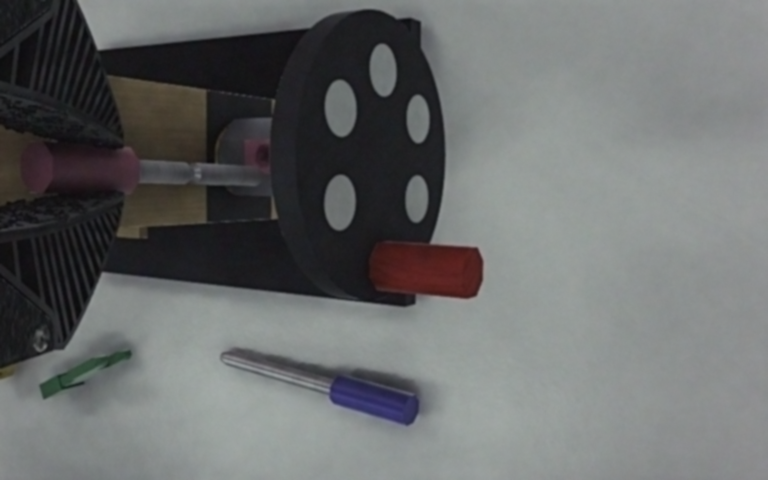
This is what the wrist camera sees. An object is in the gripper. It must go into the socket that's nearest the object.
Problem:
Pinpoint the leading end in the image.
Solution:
(262, 176)
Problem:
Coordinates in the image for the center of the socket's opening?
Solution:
(263, 156)
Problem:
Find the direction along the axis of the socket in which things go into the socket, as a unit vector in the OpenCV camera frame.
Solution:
[0.52, -0.06, 0.85]
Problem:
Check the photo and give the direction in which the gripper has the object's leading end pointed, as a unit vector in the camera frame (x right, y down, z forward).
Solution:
[0.51, -0.04, 0.86]
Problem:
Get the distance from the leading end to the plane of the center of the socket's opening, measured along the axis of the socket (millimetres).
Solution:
3
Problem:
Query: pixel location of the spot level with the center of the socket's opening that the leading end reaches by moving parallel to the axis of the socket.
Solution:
(268, 176)
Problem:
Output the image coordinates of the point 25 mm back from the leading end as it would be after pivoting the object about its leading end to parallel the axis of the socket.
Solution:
(206, 175)
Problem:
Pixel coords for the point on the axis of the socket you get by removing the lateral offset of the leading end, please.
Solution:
(257, 156)
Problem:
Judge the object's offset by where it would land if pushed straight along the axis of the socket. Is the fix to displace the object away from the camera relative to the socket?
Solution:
Yes
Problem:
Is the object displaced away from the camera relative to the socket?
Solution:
No
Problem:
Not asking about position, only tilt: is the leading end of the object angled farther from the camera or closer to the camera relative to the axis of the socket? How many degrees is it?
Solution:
0 degrees
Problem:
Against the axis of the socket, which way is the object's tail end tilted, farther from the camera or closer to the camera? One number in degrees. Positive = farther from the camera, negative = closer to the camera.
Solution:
0
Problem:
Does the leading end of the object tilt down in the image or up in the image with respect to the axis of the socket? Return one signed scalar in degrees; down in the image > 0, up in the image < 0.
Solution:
+1
